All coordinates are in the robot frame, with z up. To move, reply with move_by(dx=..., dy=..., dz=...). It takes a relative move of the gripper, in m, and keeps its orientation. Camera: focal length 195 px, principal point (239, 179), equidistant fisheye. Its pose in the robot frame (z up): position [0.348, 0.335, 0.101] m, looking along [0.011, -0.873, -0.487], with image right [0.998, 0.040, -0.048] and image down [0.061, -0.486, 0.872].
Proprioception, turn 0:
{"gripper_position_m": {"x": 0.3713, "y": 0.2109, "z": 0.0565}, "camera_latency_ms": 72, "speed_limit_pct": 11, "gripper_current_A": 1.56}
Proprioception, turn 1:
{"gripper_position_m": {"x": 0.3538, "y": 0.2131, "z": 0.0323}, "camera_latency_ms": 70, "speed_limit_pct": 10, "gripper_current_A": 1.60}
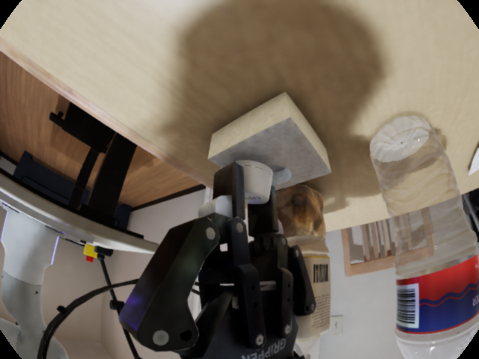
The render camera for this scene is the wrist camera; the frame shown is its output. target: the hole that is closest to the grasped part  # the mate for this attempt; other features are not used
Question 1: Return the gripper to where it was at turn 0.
move_by(dx=0.0175, dy=-0.0022, dz=0.0242)
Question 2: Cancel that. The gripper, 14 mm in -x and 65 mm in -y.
move_by(dx=-0.0140, dy=-0.0650, dz=0.0000)
